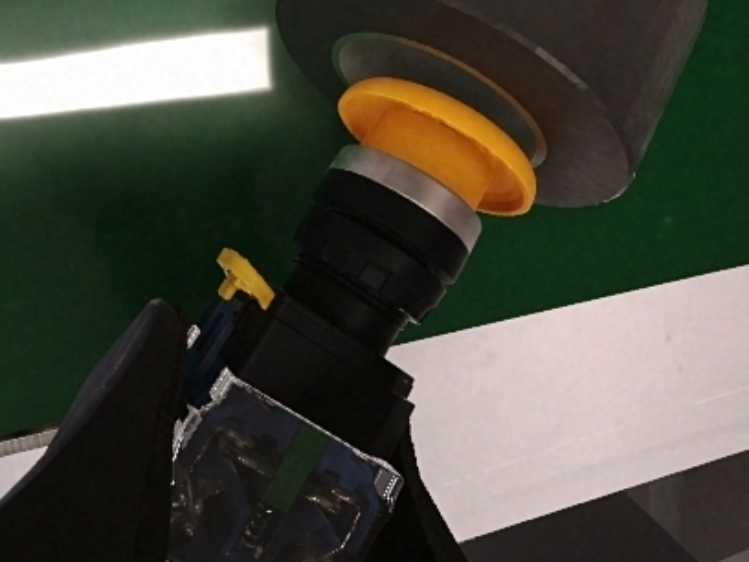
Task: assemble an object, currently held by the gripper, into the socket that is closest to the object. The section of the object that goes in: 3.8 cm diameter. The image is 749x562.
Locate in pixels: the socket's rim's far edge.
(415, 138)
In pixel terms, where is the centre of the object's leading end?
(441, 131)
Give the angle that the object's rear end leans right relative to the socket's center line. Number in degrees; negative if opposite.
0
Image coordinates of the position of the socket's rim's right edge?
(529, 161)
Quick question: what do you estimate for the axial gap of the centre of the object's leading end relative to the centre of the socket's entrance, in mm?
2.1 mm
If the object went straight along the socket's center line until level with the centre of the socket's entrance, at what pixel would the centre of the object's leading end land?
(447, 122)
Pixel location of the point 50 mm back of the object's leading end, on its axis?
(296, 384)
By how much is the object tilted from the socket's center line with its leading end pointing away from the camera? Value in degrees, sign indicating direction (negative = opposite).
1
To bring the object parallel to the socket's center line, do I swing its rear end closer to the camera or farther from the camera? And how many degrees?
farther, 1°
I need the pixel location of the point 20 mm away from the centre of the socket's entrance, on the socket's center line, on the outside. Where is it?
(376, 201)
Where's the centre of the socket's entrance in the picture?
(430, 107)
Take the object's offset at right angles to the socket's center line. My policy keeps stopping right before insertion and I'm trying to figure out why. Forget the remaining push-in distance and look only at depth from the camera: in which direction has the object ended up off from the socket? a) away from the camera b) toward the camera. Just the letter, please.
a
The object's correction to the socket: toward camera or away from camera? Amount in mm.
Toward camera, 2.5 mm.
